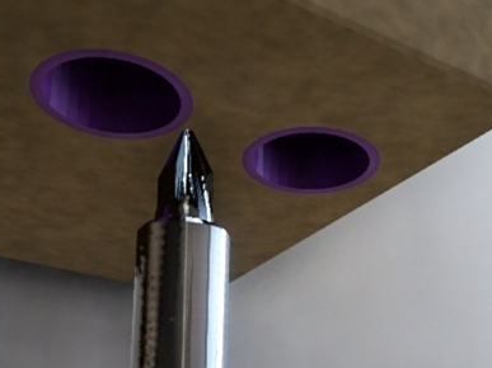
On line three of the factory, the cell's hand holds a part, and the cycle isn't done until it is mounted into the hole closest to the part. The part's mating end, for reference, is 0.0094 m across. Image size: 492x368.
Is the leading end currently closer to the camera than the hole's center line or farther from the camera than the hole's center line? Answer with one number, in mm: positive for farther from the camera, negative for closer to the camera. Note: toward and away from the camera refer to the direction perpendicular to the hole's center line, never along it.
-4.3

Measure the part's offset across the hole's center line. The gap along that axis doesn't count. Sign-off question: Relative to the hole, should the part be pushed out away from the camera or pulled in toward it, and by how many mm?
Out away from the camera, 4.3 mm

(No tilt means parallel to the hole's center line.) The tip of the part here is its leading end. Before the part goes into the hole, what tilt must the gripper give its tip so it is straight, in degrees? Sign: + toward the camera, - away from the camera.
-3.8°

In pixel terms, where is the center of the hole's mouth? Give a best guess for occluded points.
(113, 98)

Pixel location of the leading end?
(187, 131)

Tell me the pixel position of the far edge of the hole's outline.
(113, 133)

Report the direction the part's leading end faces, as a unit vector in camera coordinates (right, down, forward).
[0.01, -0.98, 0.18]

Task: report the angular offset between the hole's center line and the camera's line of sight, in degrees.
58.6

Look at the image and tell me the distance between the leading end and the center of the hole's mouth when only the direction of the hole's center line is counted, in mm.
5.4

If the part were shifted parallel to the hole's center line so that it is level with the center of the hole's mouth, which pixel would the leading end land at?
(189, 86)
